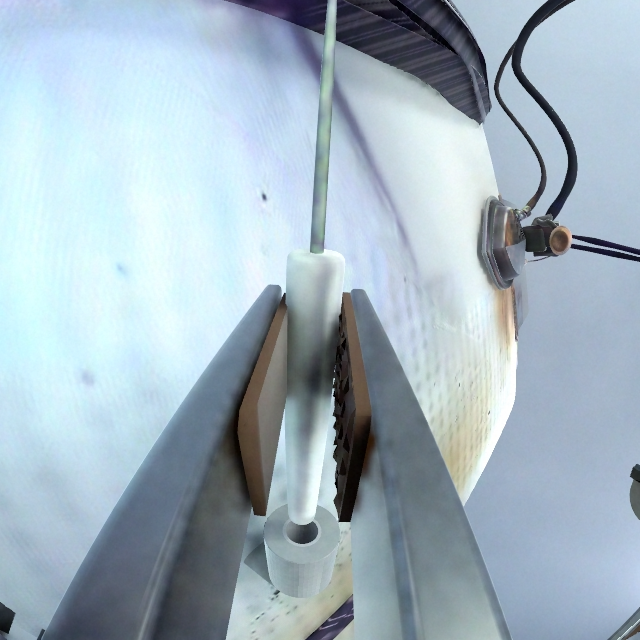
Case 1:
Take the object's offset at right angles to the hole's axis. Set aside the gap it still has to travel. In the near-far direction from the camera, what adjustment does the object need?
Move it farther from the camera.
